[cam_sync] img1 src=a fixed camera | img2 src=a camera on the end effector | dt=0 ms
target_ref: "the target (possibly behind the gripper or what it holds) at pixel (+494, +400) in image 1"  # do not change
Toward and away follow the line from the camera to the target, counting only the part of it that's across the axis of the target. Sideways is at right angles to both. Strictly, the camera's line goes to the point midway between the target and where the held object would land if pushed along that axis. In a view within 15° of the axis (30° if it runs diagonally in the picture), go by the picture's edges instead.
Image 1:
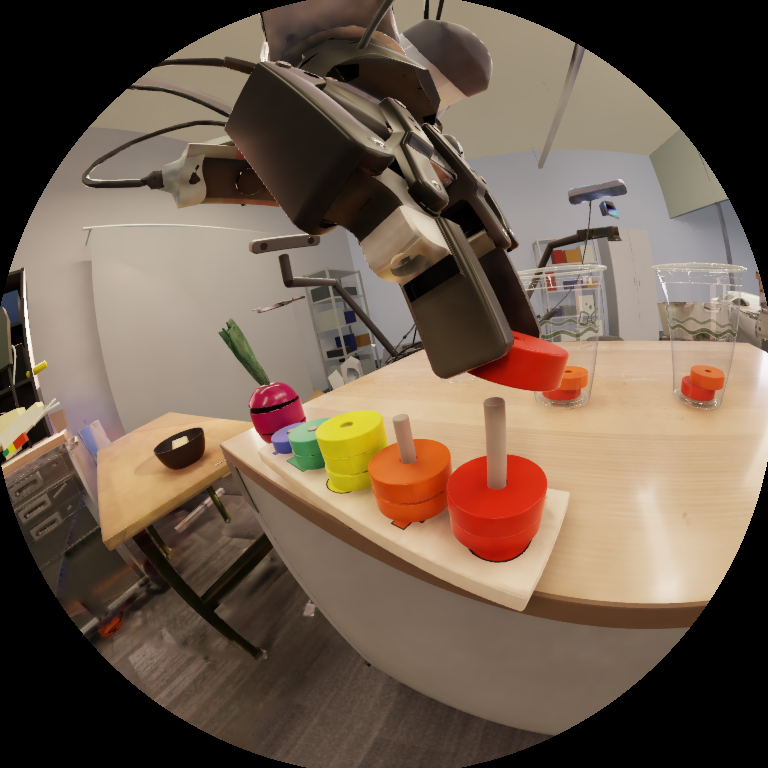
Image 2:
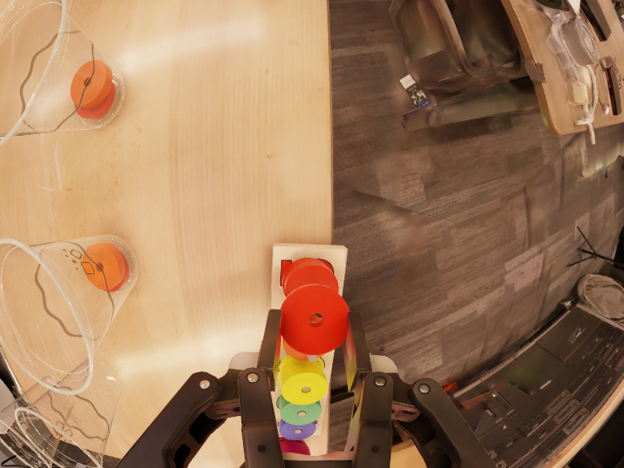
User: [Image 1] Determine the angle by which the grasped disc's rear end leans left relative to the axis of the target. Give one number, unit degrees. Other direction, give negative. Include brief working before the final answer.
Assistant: Leading end at (504, 368)
10 mm back along its center line: (511, 336)
If it were straight, that would be at (500, 336)
The difference has a component of 10.5 px right
At about 3.22 px/mm, that's 10.5 / 3.22 = 3.3 mm
Its rear end leans asin(3.3 / 10) = 19° that way, so its leading end points left
So: -19
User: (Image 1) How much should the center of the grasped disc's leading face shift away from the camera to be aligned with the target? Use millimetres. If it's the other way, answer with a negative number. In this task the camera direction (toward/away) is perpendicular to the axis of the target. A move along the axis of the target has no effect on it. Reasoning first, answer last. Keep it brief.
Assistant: Image 1: leading end at (504, 368), target at (494, 400)
Image 2: leading end at (313, 317), target at (321, 313)
Let g be the gap along the axis, d the offset away from image 1's camera, and s the offset to the right in image 1
s ≈ 4.0 mm
In image 1 it looks 9.6 mm out along the axis: 0.93 g + 0.37 d - 0.01 s = 9.6
In image 2 it looks -4.8 mm across the axis (right is positive): -1.0 d + 0.03 s = -4.8
Solving: g = 8.4 mm, d = 4.9 mm
So: -4.9
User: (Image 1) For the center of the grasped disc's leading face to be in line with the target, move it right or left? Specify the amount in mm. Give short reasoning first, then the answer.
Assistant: Leading end at (504, 368), target at (494, 400)
Gap along the axis ≈ 8.4 mm
Pushed straight on, it lands at (506, 393)
Its miss has a component of 12.5 px right
Scale that way ≈ 3.14 px/mm
Offset = 12.5 / 3.14 = 4.0 mm
So: Left, 4.0 mm
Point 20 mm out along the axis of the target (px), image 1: (487, 334)
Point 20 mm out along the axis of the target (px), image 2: (328, 331)
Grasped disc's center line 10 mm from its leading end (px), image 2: (314, 321)
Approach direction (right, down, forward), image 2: [-0.15, -0.21, 0.97]
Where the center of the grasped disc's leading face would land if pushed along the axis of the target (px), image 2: (311, 310)
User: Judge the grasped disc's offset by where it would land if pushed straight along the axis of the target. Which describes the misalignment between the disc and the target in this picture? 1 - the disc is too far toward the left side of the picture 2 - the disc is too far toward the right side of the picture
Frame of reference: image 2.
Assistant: 1
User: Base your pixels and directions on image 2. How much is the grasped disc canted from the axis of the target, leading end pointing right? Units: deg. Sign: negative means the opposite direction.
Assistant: 1
